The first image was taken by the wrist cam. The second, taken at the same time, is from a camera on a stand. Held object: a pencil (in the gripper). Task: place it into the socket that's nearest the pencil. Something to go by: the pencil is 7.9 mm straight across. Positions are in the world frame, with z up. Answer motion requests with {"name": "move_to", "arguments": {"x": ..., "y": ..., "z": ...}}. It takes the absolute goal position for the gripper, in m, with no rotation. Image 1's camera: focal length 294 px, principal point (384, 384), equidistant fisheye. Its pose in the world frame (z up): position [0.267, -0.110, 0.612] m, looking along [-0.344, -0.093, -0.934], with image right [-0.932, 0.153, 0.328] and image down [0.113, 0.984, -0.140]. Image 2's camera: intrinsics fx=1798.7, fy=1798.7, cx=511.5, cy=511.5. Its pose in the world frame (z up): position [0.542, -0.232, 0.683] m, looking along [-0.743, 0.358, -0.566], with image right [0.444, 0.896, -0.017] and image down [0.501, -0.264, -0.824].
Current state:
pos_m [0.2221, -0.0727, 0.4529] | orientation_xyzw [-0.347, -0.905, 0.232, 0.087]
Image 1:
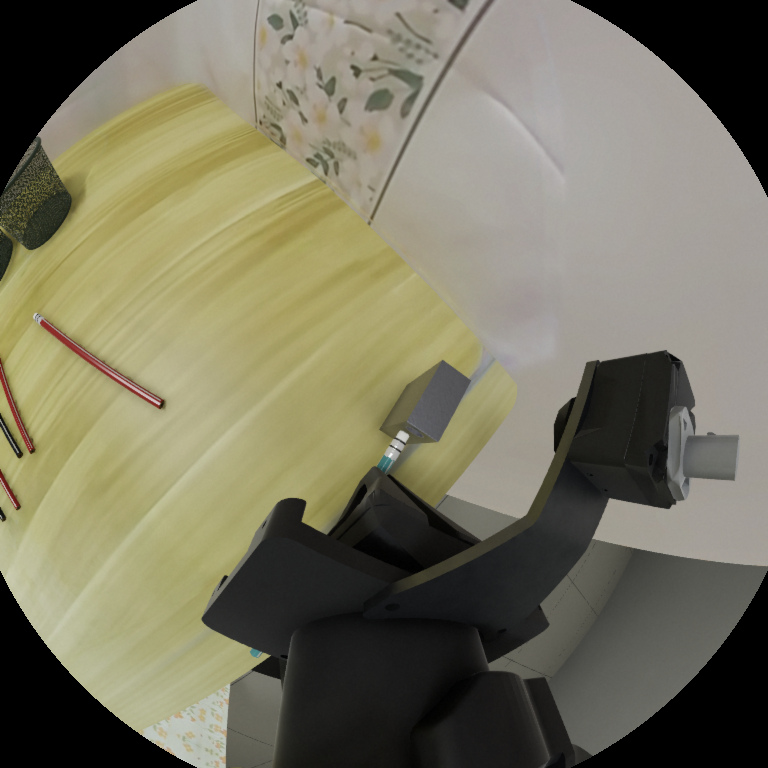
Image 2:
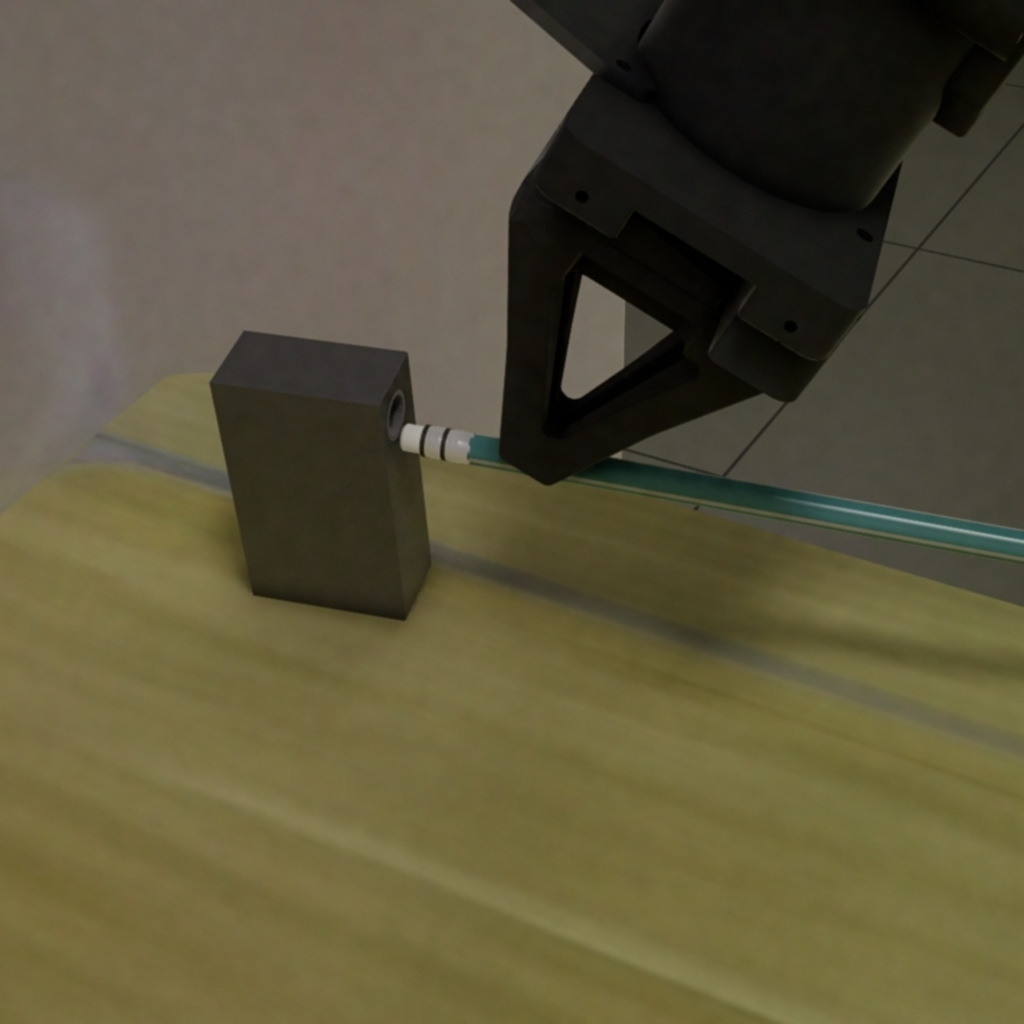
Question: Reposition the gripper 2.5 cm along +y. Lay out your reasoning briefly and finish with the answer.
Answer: Now at [0.2221, -0.0727, 0.4529]
Move by [0.0000, 0.0250, 0.0000]
x: 0.2221 + 0.0000 = 0.2221
y: -0.0727 + 0.0250 = -0.0477
z: 0.4529 + 0.0000 = 0.4529
Answer: {"name": "move_to", "arguments": {"x": 0.2221, "y": -0.0477, "z": 0.4529}}
